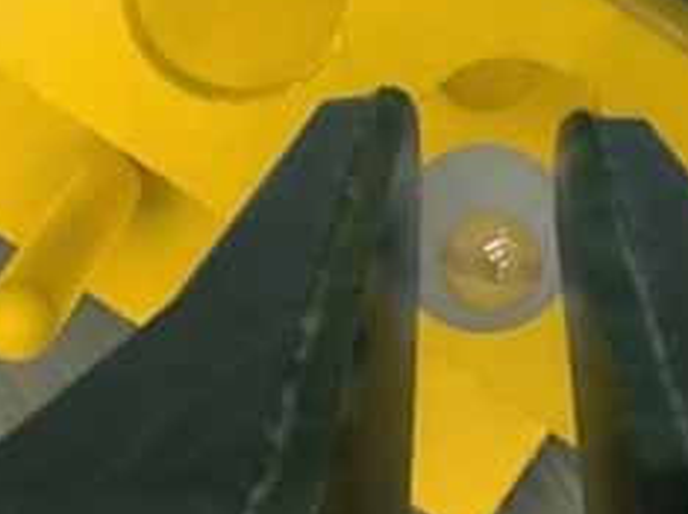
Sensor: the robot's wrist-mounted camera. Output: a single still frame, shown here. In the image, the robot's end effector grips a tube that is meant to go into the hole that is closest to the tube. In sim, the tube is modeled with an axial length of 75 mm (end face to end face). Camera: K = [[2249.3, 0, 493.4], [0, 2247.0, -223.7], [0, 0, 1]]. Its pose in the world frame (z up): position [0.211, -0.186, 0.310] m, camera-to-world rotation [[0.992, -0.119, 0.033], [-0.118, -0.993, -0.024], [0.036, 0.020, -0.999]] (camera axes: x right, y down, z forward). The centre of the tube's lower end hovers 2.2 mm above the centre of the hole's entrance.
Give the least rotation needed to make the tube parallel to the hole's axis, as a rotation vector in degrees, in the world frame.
[15, 1, 0]

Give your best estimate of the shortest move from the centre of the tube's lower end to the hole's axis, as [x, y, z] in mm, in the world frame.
[2.9, 8.3, 0.0]

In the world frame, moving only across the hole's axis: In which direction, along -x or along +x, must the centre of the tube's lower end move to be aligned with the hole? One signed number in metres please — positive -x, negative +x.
-0.003

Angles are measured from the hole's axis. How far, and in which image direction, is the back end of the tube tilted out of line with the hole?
2° to the left

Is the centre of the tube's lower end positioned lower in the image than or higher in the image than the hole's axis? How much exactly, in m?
0.009 m lower

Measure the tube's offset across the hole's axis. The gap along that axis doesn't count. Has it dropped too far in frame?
Yes

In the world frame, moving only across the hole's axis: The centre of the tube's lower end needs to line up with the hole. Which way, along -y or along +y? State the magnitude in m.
0.008 m +y

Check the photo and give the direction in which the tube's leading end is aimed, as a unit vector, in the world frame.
[0.01, -0.26, -0.97]

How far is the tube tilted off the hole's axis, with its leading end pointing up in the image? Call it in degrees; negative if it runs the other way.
-15

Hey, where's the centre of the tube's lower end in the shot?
[492, 263]

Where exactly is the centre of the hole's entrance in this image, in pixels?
[511, 169]

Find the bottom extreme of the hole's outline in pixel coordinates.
[511, 281]

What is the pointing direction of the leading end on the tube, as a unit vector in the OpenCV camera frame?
[0.01, 0.23, 0.97]

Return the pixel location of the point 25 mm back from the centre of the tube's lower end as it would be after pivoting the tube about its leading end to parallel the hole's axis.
[502, 332]

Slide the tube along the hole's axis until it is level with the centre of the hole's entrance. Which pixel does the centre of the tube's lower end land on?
[491, 258]

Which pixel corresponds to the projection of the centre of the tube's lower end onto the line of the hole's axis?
[512, 174]

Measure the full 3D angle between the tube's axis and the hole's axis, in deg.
15
